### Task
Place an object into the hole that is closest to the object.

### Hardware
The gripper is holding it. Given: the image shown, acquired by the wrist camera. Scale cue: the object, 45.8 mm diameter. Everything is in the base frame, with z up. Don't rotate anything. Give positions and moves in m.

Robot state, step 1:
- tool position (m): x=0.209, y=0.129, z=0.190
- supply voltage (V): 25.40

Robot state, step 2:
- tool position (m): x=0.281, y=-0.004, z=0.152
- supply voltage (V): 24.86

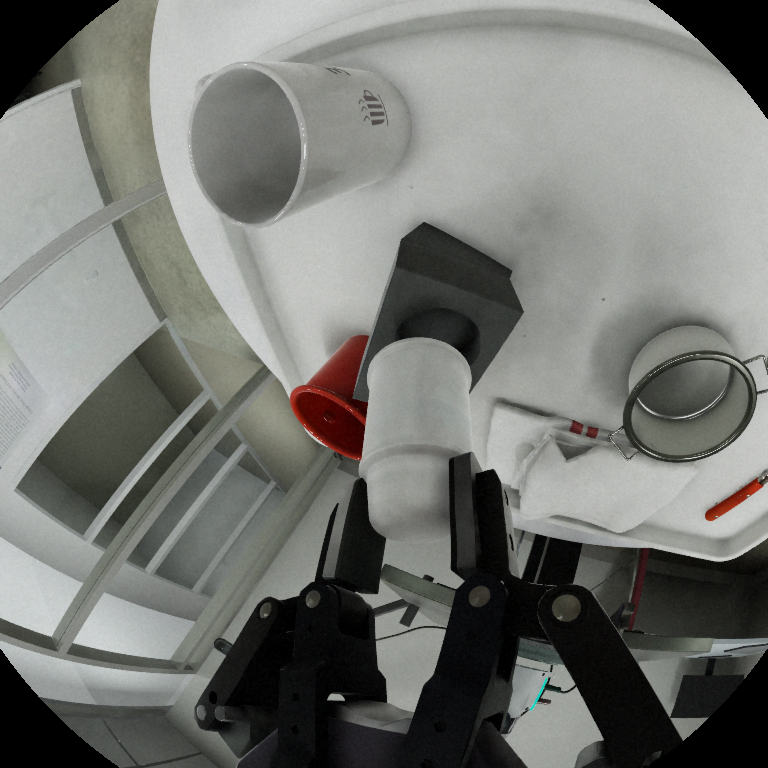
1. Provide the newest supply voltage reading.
24.86 V
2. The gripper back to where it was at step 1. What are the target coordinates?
x=0.209, y=0.129, z=0.190
